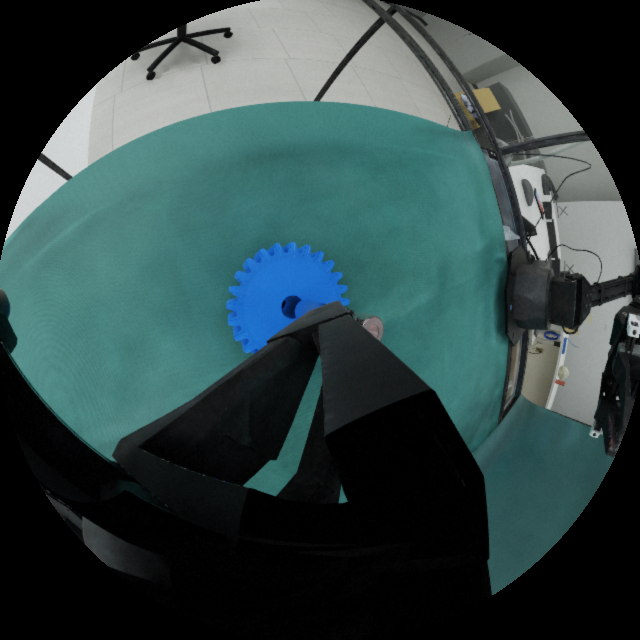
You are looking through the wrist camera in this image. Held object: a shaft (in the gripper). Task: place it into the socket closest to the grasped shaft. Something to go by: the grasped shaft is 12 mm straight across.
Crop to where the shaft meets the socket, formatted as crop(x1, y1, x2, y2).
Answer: crop(230, 240, 330, 340)
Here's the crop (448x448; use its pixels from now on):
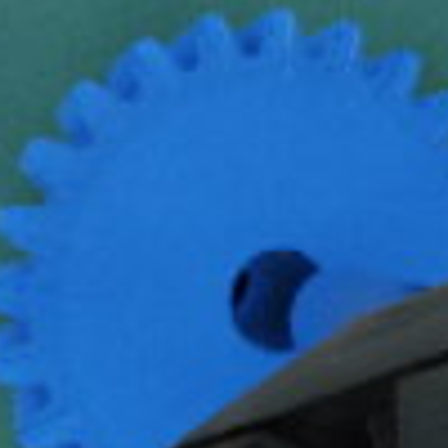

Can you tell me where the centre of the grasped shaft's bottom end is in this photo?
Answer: [334, 317]

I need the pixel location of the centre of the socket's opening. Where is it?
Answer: [281, 301]

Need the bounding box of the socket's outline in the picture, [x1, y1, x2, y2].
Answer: [234, 252, 328, 350]

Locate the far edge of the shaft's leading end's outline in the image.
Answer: [375, 331]

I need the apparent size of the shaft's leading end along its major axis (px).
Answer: 102

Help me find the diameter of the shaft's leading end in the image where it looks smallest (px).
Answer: 88

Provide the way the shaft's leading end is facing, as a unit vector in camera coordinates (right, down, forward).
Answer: [-0.53, -0.19, 0.83]

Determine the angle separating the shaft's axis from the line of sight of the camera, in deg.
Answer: 30

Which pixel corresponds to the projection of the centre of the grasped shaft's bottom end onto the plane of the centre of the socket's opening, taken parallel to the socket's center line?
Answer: [282, 300]

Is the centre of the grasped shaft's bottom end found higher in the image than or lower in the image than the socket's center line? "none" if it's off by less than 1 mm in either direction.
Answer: none

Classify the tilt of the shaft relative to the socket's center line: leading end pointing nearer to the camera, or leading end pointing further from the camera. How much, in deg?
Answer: Unclear from this view: probably between 30° nearer and 12° further. I'd look again from closer, or from another side.
